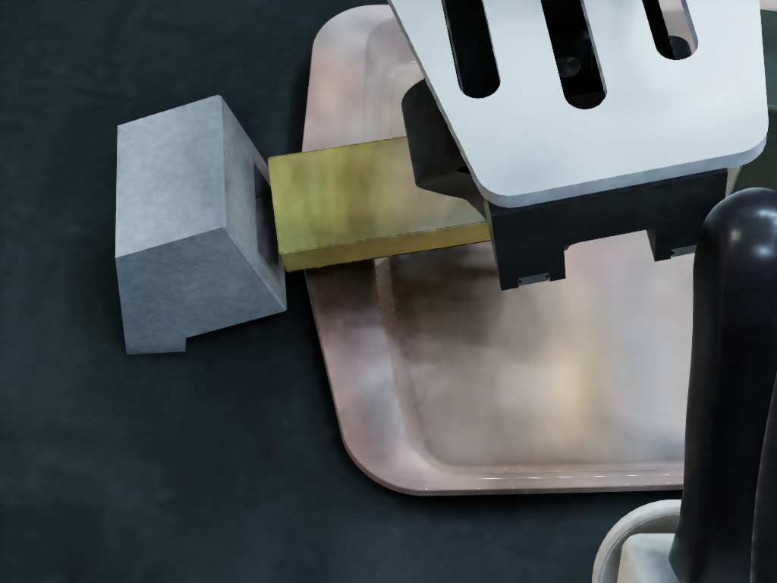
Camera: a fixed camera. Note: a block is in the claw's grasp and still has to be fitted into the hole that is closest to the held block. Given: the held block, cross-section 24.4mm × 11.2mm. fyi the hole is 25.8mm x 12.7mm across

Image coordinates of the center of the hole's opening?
(266,220)

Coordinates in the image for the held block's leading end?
(276,215)

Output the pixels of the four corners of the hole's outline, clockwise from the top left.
(253,161), (274,192), (279,280), (258,250)

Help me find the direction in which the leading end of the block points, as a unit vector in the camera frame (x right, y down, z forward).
[-0.99, 0.15, 0.01]

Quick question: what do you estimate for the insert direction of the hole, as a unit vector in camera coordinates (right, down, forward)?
[-0.94, 0.25, 0.22]

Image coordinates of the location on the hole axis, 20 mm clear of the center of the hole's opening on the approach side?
(347,197)

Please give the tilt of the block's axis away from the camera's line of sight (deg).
86°

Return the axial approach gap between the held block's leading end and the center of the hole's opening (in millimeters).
3.3 mm

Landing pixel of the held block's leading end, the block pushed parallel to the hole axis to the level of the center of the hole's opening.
(263,218)

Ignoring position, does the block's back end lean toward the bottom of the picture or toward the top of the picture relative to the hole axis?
Down

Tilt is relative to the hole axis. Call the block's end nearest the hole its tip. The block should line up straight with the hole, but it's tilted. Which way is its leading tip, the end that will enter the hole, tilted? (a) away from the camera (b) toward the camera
b

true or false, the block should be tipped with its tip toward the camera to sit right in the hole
false

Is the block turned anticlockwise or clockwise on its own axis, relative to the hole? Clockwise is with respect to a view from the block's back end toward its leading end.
Anticlockwise

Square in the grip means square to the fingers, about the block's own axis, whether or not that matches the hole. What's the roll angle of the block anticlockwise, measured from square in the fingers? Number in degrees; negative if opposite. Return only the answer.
+8

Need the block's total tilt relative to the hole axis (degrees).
14°
